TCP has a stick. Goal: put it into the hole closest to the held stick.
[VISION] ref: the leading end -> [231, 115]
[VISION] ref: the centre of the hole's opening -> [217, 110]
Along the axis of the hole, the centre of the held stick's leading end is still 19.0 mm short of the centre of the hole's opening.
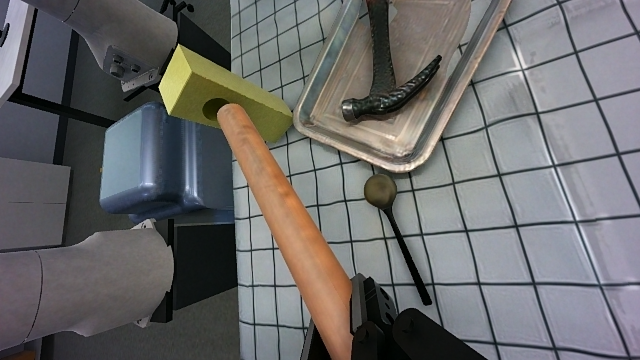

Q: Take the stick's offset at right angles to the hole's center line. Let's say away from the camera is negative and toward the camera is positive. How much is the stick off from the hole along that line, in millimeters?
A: +4.4 mm
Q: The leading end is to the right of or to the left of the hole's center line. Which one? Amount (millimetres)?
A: 9.5 mm right
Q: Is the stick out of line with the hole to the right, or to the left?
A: right
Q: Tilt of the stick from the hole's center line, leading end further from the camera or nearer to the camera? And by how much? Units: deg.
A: 9 degrees further
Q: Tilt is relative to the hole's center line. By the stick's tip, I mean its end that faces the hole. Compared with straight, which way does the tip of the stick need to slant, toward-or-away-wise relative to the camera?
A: Toward the camera
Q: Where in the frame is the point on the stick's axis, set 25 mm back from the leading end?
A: [239, 130]
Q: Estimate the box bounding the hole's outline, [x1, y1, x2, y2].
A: [202, 97, 232, 121]
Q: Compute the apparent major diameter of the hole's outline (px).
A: 30
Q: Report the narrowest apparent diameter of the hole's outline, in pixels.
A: 23
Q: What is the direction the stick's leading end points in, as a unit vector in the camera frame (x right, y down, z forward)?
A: [-0.51, -0.69, 0.51]
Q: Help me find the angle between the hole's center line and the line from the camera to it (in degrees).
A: 41
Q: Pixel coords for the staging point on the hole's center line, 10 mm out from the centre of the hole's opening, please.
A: [221, 116]
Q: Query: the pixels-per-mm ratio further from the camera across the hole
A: 0.8
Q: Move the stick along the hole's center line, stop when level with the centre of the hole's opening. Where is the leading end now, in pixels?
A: [225, 103]
